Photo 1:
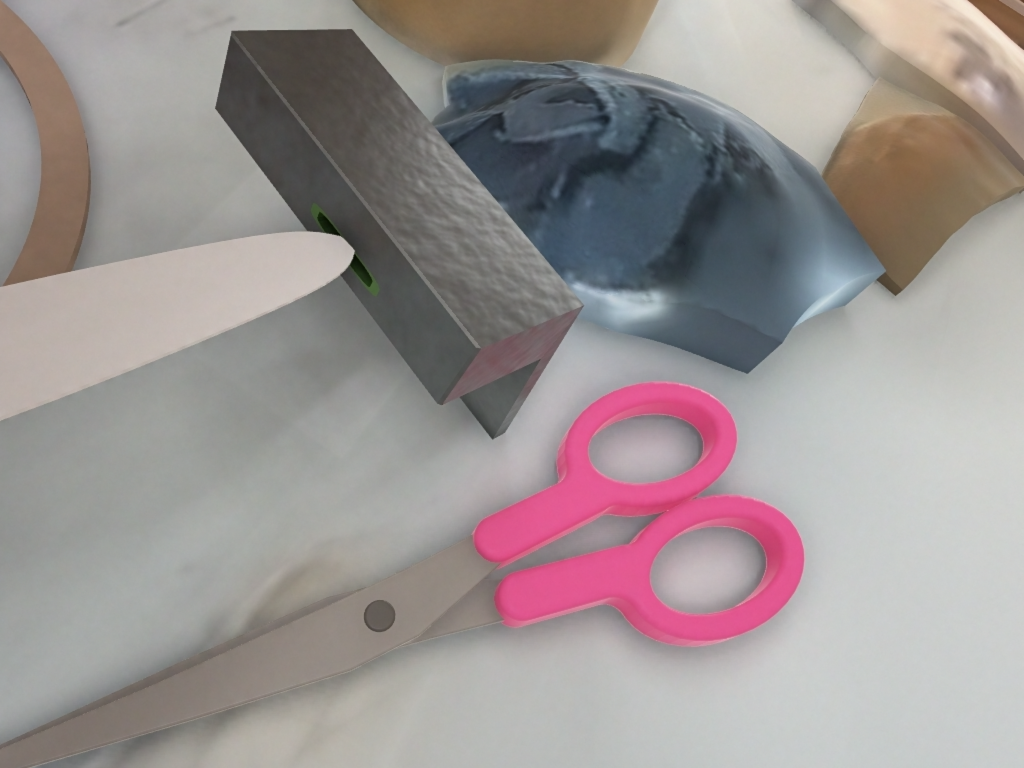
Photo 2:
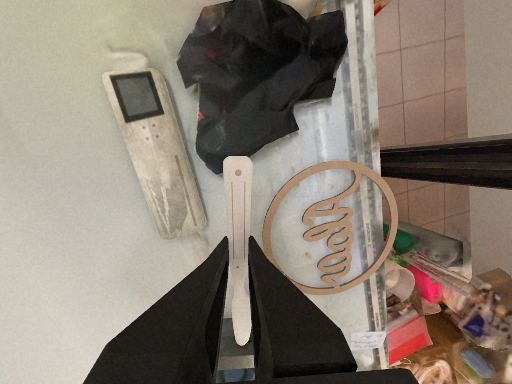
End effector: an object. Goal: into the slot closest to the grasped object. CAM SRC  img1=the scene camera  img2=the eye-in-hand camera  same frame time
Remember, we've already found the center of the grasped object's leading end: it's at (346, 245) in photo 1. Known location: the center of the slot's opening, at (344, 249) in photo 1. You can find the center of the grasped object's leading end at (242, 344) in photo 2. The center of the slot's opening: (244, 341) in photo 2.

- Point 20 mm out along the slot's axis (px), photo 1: (239, 275)
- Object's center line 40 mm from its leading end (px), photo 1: (110, 316)
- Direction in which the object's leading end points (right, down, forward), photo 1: [0.63, -0.36, 0.69]
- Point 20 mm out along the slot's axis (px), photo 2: (245, 330)
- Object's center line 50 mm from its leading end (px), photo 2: (242, 315)
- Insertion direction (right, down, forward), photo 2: [-0.09, 0.91, 0.40]
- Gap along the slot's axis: 2 mm
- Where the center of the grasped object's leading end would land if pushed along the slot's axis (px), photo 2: (242, 345)
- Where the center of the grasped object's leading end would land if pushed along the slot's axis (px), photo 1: (355, 242)

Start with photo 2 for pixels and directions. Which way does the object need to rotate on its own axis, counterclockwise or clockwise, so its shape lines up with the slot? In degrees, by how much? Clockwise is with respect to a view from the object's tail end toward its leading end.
Clockwise, 6°

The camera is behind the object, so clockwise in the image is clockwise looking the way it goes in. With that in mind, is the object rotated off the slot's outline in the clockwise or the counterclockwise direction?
It's rotated off in the counterclockwise direction.

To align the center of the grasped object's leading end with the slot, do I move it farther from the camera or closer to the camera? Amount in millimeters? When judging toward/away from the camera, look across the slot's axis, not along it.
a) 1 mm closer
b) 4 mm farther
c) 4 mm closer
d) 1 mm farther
b

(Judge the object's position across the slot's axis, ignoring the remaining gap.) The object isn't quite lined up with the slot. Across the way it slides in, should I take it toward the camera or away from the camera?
away

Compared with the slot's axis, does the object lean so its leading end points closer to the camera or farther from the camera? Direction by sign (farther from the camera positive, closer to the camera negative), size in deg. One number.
1

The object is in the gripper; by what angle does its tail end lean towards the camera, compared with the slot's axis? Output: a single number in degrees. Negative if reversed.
1

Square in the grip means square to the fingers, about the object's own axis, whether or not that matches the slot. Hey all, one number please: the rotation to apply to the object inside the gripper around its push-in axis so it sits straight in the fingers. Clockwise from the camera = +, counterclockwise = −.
7°

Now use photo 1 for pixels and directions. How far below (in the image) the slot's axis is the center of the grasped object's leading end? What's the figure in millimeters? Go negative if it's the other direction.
-1
